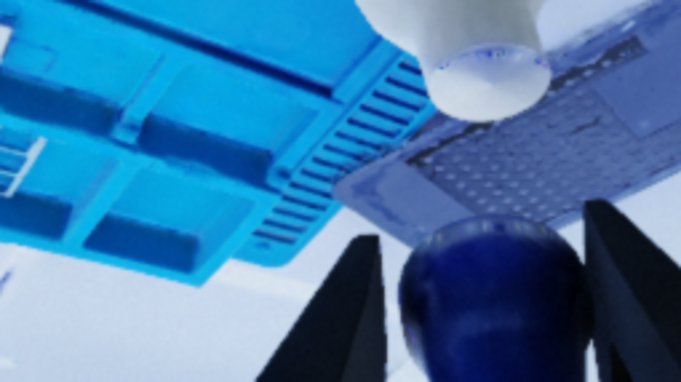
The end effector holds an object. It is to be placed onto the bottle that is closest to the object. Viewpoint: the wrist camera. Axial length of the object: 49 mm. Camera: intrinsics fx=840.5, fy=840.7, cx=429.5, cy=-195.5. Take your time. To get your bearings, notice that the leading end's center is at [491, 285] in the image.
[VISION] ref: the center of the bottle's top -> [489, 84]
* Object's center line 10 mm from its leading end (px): [503, 358]
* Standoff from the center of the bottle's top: 25.1 mm
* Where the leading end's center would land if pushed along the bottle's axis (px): [463, 111]
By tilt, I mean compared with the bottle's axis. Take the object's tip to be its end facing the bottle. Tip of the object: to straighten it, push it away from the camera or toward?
Toward
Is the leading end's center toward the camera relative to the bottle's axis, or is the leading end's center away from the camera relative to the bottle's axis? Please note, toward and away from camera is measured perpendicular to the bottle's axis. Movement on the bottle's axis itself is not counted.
Away
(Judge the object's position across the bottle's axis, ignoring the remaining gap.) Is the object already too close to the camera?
No
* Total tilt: 18 degrees
